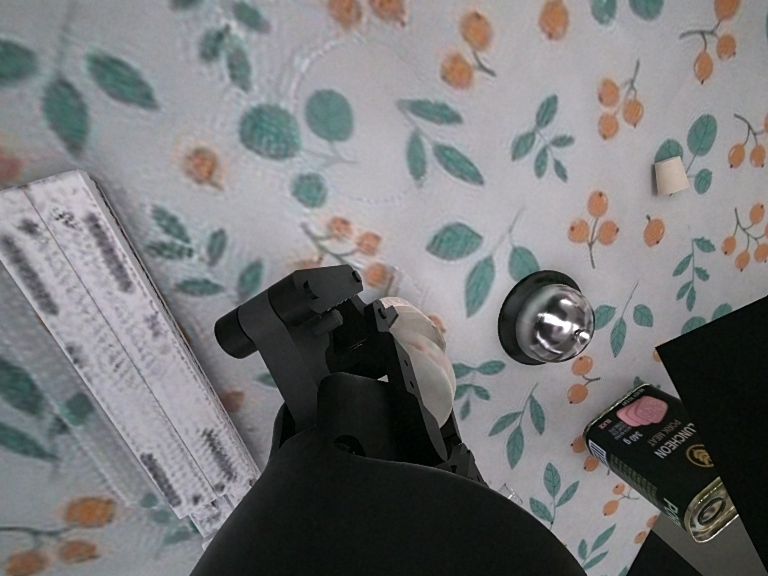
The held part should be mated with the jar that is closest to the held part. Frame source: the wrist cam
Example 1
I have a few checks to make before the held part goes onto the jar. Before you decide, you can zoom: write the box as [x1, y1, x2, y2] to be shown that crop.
[250, 270, 470, 490]
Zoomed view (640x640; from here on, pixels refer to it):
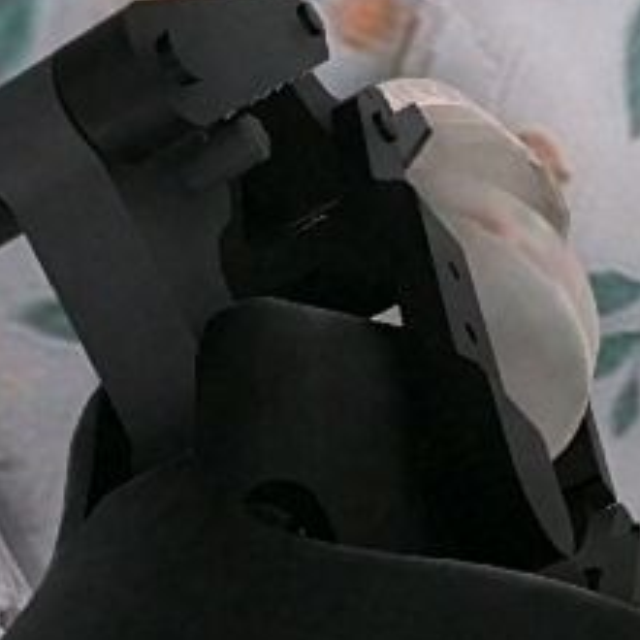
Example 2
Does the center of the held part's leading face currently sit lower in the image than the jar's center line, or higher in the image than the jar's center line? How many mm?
3 mm higher
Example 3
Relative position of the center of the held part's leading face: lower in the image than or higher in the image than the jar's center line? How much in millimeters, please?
3 mm higher
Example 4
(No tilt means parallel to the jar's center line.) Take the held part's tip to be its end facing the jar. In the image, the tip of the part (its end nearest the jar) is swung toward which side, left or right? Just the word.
right
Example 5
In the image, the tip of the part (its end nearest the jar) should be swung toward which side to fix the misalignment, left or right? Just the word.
left
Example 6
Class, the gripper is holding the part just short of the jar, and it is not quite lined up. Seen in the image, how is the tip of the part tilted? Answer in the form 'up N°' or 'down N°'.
up 6°
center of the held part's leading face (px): (438, 311)
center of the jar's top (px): (464, 243)
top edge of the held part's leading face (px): (435, 168)
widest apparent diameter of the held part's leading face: 321 px
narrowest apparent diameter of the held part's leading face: 257 px
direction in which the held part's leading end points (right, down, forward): [0.30, -0.32, 0.90]
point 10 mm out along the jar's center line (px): (480, 263)
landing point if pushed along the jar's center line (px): (392, 238)
